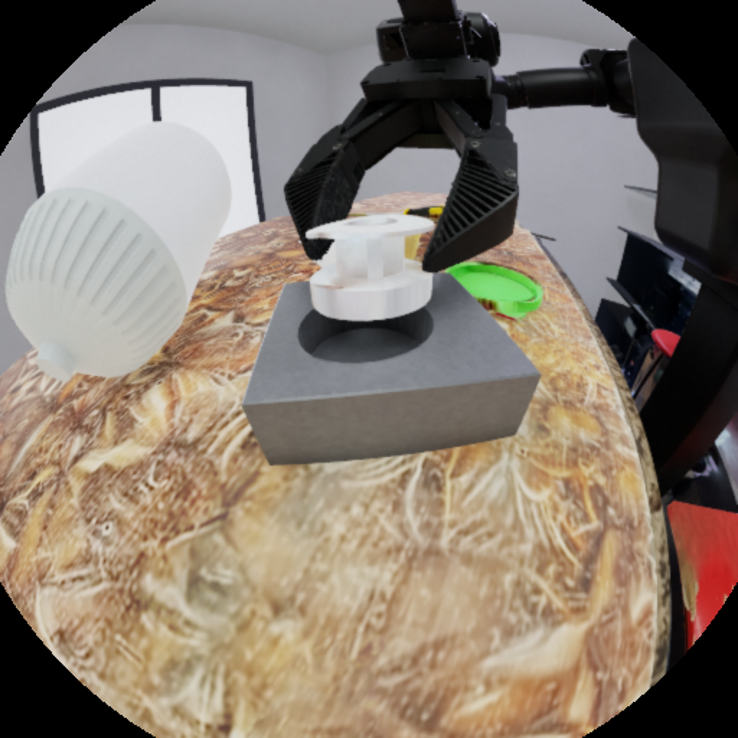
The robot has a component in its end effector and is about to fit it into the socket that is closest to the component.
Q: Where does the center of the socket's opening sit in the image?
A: (363, 321)

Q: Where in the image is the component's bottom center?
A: (369, 291)

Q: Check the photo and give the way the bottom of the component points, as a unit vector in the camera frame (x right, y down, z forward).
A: [0.03, 0.79, 0.61]

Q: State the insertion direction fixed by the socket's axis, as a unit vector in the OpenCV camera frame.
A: [0.03, 0.79, 0.61]

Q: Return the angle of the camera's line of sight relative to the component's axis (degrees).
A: 67°

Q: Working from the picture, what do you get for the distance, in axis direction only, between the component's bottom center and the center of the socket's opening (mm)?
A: 4.0 mm

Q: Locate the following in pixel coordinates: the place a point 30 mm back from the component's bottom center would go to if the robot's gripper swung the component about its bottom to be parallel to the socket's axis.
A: (366, 223)

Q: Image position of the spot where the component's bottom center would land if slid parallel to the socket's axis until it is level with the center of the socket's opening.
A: (369, 300)

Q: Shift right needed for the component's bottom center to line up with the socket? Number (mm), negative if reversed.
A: -3.0

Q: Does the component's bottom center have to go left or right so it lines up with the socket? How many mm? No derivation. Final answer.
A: Left, 3.0 mm

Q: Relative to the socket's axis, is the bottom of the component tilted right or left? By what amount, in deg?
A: 0°

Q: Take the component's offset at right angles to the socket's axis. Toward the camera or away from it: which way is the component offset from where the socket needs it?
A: Away

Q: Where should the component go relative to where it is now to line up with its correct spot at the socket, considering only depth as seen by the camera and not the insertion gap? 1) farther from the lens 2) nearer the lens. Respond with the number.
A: 2

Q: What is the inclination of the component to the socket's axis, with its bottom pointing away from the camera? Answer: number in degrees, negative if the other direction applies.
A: 0
